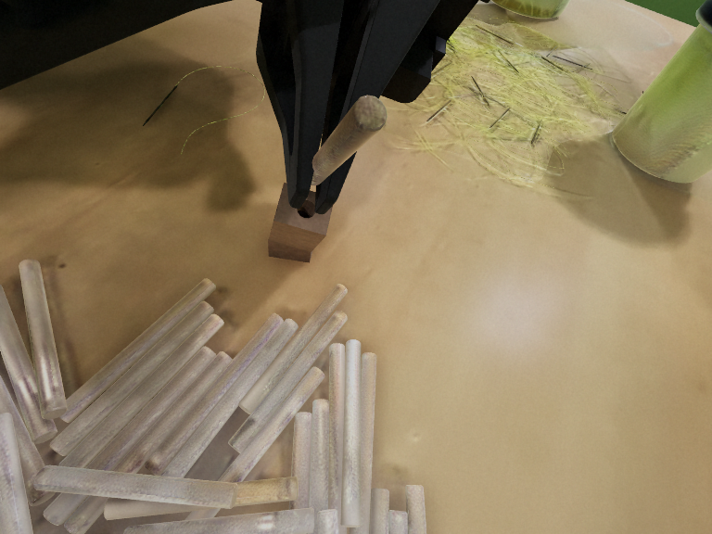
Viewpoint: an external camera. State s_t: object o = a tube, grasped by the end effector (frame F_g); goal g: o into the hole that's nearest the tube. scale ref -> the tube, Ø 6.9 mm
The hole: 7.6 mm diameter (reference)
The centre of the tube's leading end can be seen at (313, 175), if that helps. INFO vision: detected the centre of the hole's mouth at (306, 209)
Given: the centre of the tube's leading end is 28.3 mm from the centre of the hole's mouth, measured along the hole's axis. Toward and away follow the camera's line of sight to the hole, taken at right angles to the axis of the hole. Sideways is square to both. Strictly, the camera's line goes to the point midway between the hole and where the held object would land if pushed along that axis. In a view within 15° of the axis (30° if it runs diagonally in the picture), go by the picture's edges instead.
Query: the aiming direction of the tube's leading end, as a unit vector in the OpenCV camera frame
[-0.32, -0.02, 0.95]

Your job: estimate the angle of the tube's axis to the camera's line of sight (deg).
17 deg

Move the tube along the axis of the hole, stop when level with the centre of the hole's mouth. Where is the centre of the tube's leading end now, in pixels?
(300, 202)

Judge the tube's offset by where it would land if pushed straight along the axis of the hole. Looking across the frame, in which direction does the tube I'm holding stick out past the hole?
To the left.

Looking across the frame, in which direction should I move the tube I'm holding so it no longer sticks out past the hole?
To the right.

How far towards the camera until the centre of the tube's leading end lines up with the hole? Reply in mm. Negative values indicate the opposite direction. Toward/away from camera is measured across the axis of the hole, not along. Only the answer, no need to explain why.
1.2

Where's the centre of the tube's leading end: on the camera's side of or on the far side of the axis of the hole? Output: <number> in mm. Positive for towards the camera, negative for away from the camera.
-1.2

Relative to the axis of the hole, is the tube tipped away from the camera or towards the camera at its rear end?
Towards

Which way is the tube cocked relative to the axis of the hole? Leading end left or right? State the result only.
Left

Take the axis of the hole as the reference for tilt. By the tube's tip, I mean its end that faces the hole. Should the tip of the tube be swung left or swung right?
It should be swung right.
